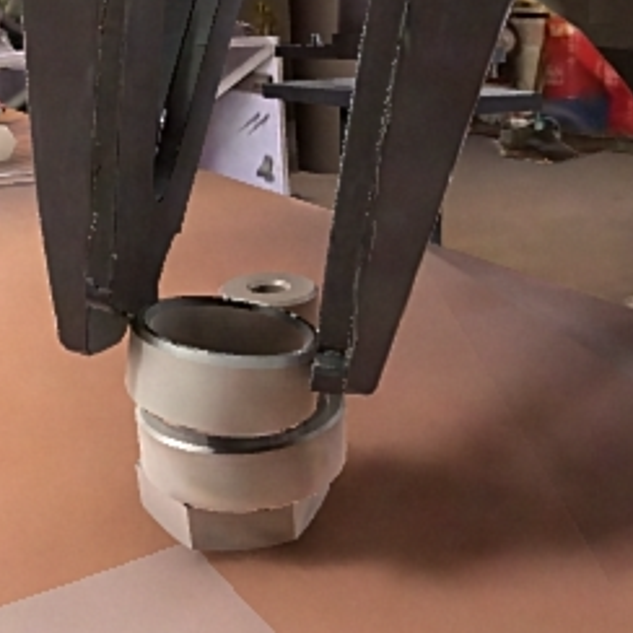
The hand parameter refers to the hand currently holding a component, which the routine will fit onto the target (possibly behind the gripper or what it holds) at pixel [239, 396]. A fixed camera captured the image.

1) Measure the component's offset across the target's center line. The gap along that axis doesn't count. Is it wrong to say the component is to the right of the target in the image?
Yes

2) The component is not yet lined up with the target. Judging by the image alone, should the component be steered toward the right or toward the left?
Toward the right

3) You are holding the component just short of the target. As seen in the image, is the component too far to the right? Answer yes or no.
No

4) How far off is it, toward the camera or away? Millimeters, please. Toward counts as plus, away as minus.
+7 mm

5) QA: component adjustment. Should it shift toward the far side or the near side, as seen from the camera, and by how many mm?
Far side, 7 mm

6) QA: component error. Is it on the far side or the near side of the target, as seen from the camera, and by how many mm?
Near side, 7 mm

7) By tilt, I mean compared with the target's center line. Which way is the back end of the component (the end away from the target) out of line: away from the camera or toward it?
Away from the camera

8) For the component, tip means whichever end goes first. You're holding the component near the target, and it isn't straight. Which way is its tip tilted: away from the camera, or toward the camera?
toward

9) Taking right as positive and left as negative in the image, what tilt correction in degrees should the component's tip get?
10°

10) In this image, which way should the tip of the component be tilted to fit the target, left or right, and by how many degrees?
Right, 10 degrees
